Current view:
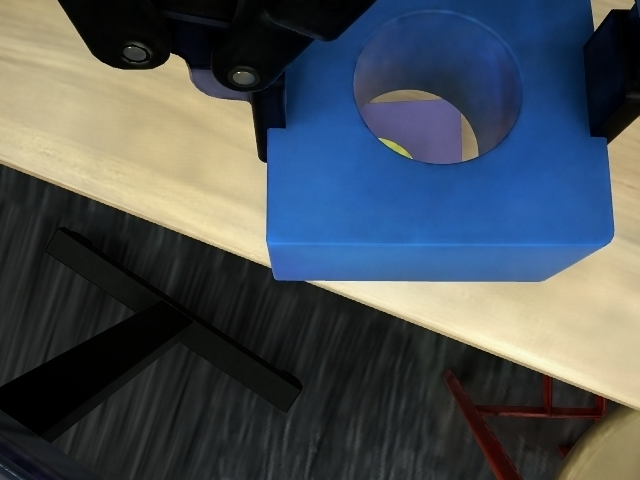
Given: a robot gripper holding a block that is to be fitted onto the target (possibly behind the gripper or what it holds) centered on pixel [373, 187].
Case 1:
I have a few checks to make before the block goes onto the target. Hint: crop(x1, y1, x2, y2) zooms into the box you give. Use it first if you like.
crop(180, 0, 570, 390)
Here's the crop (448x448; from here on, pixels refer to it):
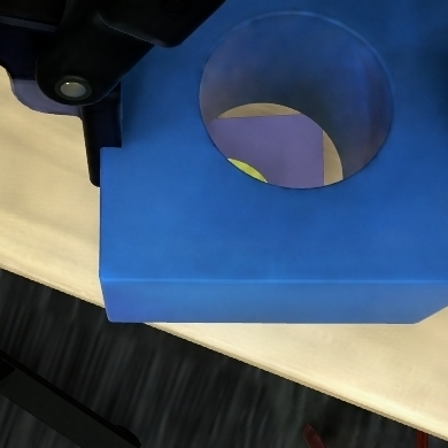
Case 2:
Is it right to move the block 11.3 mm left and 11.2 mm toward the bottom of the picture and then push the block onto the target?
No. Swing the block's tail end 7 degrees left and 20 degrees toward the bottom of the picture, pivoting on its leading end. Then make that move, and slide it straight on.
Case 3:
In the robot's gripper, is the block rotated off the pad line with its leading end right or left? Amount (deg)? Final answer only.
Right, 1 degree
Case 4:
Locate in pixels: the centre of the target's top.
[222, 215]
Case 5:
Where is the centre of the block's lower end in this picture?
[263, 172]
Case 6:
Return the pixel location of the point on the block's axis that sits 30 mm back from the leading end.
[287, 116]
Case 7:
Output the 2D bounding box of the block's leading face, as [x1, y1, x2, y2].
[107, 34, 430, 324]
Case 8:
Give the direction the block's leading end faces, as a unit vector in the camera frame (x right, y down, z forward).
[-0.03, 0.25, 0.97]
